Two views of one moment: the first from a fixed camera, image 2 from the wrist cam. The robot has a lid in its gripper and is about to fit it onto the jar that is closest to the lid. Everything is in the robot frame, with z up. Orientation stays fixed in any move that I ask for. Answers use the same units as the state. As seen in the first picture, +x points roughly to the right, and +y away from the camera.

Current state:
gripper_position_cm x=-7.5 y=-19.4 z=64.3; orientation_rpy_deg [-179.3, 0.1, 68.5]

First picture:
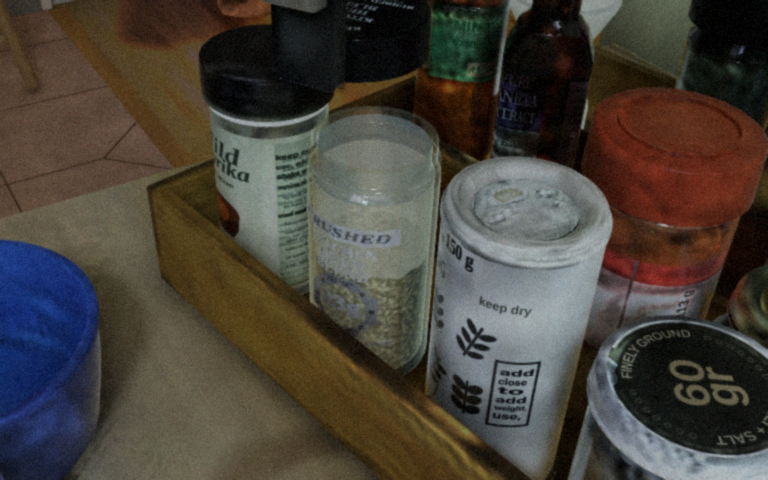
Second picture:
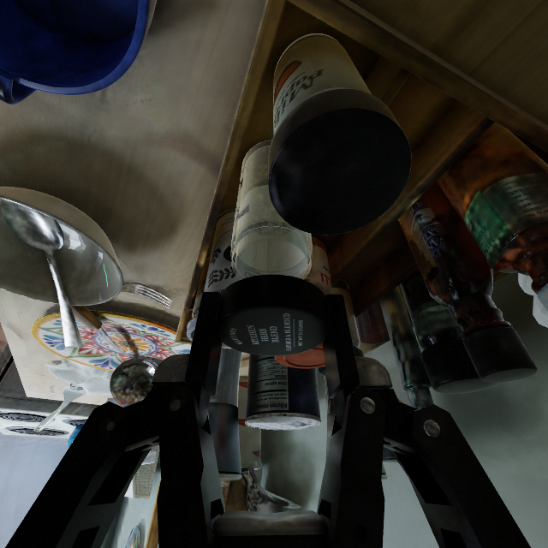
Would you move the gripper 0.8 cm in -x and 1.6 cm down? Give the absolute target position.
x=-8.3 y=-19.4 z=62.7
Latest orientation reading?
[-179.3, 0.1, 68.5]
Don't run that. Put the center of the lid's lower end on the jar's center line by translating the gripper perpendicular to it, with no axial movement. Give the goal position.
x=-6.7 y=-19.8 z=64.3
